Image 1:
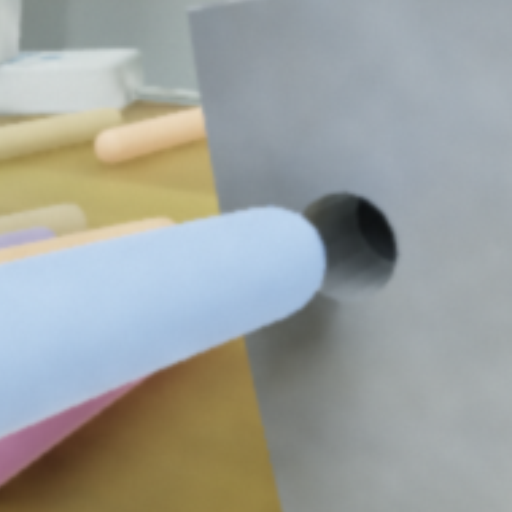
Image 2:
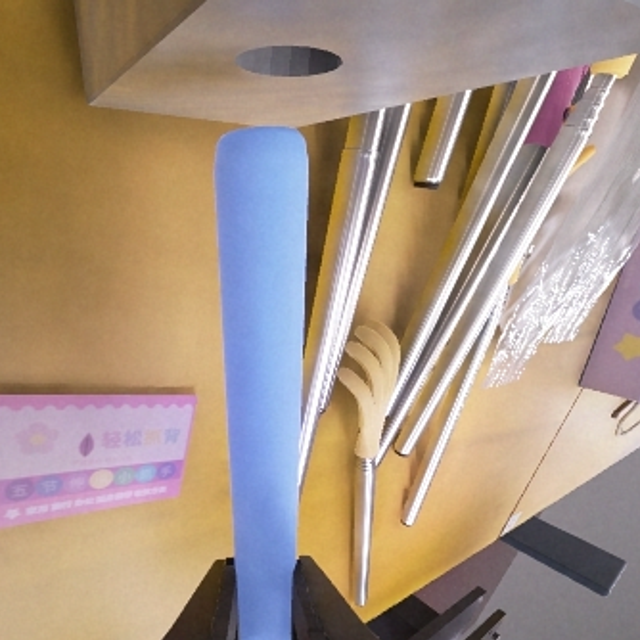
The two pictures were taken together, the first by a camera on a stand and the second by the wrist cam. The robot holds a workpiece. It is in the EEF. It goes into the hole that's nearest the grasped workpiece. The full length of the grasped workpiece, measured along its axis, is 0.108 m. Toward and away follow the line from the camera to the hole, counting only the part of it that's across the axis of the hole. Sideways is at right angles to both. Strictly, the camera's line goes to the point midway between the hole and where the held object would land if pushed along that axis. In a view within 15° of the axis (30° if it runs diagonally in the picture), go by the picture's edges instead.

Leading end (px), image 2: (259, 136)
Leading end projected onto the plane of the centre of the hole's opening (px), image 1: (312, 242)
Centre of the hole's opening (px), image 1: (344, 247)
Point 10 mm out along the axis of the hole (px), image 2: (280, 160)
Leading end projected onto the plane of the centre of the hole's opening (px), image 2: (264, 55)
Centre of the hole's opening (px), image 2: (288, 62)
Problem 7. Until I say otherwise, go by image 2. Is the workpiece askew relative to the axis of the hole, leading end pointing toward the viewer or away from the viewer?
Away
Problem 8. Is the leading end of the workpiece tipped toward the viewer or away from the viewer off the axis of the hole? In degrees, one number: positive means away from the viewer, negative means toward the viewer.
4
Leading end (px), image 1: (282, 258)
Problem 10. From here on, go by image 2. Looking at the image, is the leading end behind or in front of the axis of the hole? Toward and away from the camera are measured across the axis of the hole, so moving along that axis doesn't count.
In front
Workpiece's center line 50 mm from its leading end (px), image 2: (264, 469)
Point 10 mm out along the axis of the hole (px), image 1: (306, 269)
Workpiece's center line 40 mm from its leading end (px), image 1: (70, 325)
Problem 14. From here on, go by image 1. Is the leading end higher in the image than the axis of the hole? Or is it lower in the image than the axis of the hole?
Higher
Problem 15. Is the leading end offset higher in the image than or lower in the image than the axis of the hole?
Higher
